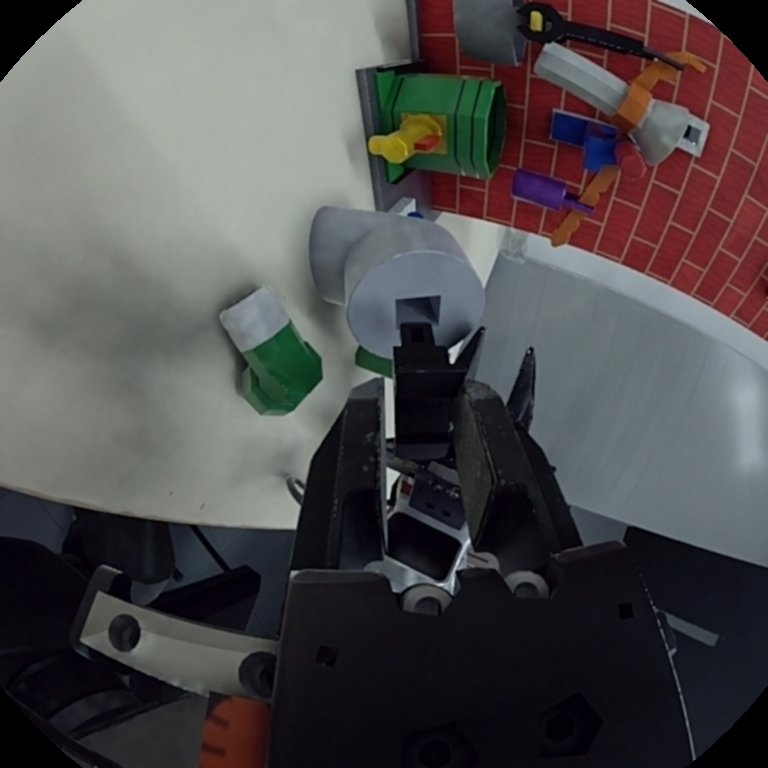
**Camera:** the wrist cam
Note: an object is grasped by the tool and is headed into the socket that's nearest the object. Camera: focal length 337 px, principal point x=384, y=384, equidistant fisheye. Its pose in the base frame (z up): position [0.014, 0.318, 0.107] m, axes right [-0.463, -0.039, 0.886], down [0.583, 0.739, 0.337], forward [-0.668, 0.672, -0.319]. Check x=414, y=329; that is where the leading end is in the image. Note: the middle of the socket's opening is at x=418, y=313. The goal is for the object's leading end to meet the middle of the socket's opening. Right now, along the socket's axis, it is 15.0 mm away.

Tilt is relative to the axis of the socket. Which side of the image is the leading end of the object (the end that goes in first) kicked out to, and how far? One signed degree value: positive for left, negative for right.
-5°

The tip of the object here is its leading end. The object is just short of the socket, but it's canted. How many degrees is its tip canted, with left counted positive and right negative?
-5°

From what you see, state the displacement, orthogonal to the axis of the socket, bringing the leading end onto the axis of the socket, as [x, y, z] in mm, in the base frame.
[-3.2, 3.9, 3.6]

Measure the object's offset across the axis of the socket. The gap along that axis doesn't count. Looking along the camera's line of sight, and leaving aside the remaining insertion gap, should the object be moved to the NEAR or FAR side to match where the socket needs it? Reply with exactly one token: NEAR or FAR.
FAR

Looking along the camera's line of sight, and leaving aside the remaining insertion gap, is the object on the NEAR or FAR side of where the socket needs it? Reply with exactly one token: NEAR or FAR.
NEAR

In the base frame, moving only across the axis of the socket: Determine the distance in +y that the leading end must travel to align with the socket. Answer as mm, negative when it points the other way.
3.9

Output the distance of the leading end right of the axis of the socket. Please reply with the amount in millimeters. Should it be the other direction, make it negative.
-3.2

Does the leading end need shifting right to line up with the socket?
Yes

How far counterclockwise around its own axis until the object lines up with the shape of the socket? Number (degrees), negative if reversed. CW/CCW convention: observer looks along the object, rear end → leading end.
2

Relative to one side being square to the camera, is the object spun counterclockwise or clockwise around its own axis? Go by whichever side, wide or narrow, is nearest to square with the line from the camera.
Clockwise

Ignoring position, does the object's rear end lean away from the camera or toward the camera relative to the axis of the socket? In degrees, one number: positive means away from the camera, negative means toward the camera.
-5
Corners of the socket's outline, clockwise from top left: x=395, y=299, x=441, y=295, x=438, y=325, x=396, y=330
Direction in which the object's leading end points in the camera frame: [-0.01, -0.74, 0.67]
